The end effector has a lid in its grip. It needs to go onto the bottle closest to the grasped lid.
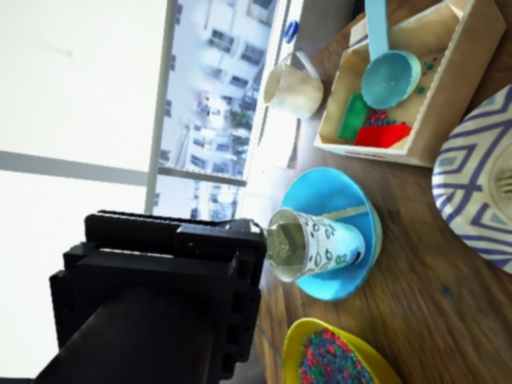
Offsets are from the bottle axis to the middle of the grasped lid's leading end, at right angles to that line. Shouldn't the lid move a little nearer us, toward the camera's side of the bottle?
No
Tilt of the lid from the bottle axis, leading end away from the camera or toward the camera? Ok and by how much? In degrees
7° away
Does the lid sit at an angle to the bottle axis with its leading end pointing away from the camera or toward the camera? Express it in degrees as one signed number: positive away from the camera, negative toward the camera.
7
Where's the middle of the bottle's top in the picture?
(261, 243)
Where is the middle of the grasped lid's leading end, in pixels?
(254, 242)
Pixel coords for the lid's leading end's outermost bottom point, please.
(256, 264)
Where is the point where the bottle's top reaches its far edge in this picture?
(253, 243)
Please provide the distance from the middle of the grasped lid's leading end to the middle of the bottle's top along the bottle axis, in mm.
15.9
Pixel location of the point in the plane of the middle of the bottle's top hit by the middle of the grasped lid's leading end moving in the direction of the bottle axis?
(267, 242)
